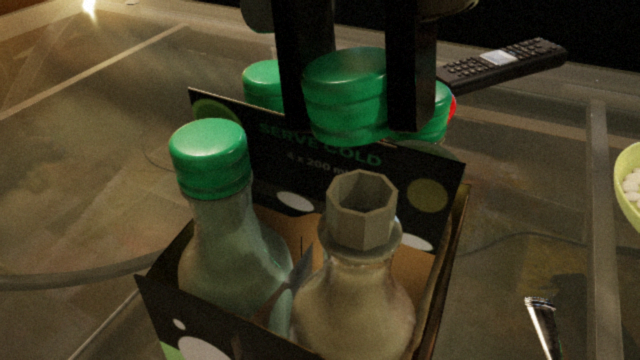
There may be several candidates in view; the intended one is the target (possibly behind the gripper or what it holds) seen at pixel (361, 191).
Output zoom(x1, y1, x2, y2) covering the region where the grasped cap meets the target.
zoom(230, 50, 480, 300)
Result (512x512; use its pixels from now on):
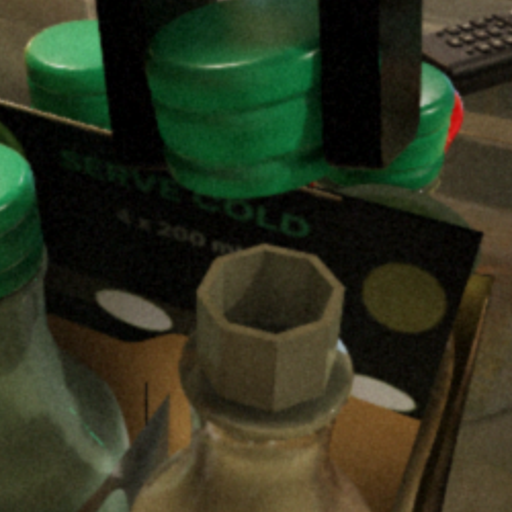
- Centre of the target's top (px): [269, 289]
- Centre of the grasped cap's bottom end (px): [261, 149]
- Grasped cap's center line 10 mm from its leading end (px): [248, 80]
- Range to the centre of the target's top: 12.1 cm
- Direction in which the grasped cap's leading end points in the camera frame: [0.21, 0.80, 0.56]
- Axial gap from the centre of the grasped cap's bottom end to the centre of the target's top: 17.2 mm
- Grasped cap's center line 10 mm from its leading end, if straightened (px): [265, 82]
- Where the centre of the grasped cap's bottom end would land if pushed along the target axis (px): [256, 250]
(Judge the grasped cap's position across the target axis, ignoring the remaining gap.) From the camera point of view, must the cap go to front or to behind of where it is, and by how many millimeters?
To front, 8.5 mm
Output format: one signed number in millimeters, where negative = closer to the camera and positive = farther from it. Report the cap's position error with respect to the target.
8.5
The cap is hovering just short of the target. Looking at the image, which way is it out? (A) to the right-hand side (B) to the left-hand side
B
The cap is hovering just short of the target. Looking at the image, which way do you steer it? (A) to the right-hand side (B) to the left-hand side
A
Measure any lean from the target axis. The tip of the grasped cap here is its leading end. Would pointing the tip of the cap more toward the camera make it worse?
Yes
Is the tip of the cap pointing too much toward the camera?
Yes
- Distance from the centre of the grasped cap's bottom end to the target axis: 8.8 mm
